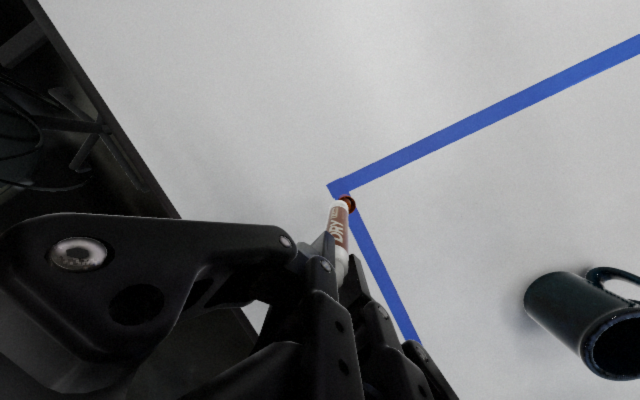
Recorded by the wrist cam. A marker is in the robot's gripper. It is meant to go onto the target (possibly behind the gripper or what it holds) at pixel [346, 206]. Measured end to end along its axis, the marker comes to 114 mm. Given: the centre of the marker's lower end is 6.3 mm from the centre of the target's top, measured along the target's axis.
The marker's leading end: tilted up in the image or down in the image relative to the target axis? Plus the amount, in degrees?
6° up
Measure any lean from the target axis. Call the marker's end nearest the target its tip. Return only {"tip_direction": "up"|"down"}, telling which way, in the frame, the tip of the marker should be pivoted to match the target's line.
{"tip_direction": "down"}
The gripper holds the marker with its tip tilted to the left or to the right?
The tip is tilted to the right.
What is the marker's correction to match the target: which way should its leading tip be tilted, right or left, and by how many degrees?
Left, 4 degrees
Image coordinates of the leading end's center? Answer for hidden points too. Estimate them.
(338, 208)
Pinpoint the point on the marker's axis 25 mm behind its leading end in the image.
(337, 219)
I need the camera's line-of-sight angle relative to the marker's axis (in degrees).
21
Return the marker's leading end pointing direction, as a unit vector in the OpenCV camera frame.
[0.12, -0.31, 0.94]
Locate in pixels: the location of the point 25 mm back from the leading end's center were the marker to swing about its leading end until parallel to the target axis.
(340, 216)
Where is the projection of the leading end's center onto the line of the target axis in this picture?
(347, 208)
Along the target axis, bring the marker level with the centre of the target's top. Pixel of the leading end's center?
(338, 207)
